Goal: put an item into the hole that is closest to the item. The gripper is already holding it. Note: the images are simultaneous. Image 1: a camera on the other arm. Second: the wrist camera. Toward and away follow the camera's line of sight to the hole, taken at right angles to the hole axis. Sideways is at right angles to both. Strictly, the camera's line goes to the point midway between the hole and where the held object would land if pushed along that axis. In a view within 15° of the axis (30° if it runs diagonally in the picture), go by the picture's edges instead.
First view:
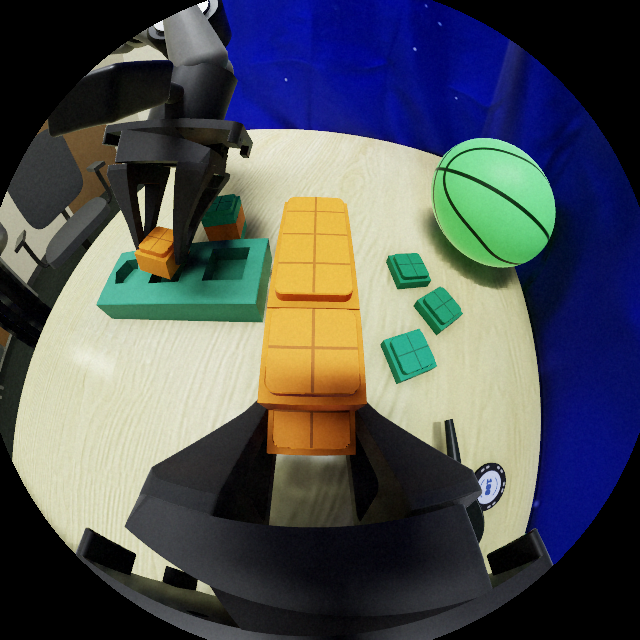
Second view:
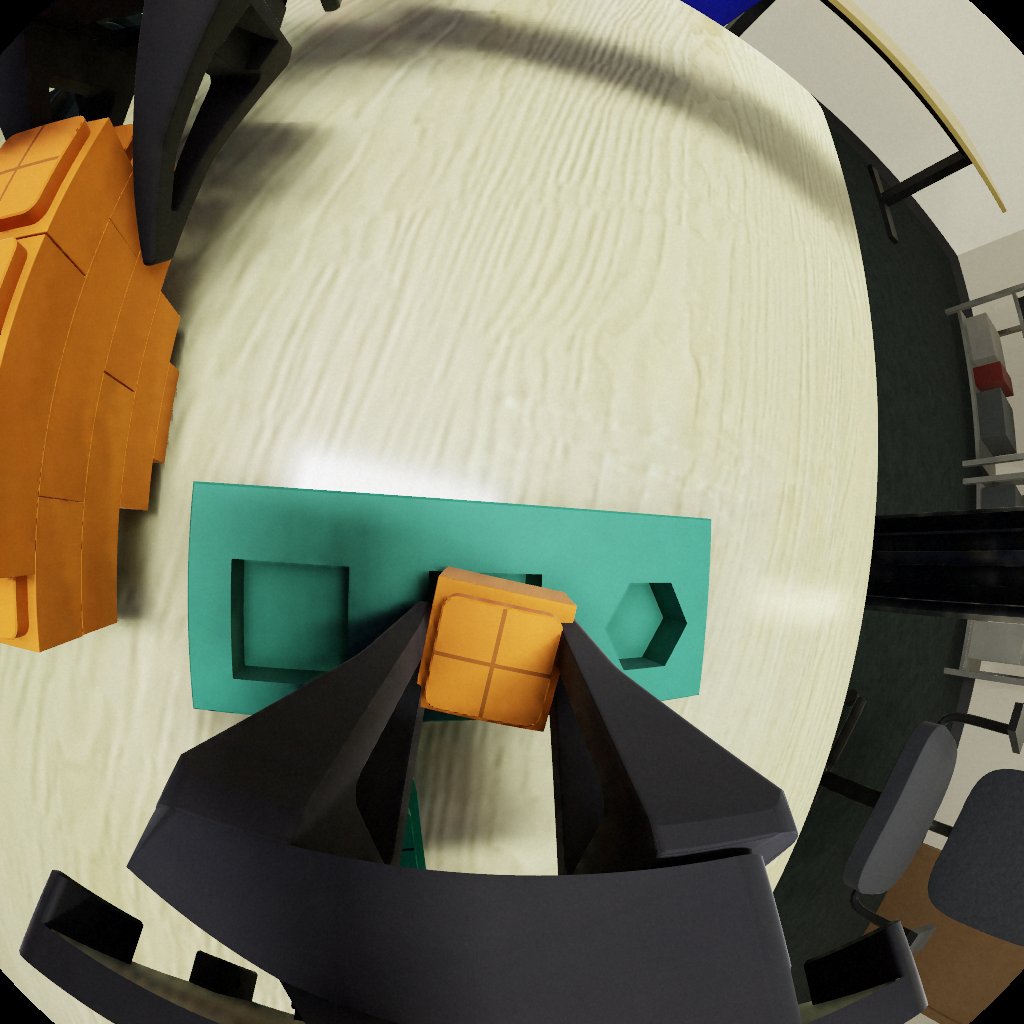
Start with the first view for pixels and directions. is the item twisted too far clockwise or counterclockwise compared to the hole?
clockwise

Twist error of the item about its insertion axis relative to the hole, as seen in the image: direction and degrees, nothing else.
clockwise 10°

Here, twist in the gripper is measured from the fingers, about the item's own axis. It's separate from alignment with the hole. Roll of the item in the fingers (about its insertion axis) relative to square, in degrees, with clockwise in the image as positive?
10°

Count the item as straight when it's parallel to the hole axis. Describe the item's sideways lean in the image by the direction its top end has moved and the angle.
Right, 13°

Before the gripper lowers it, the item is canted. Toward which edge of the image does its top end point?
Right
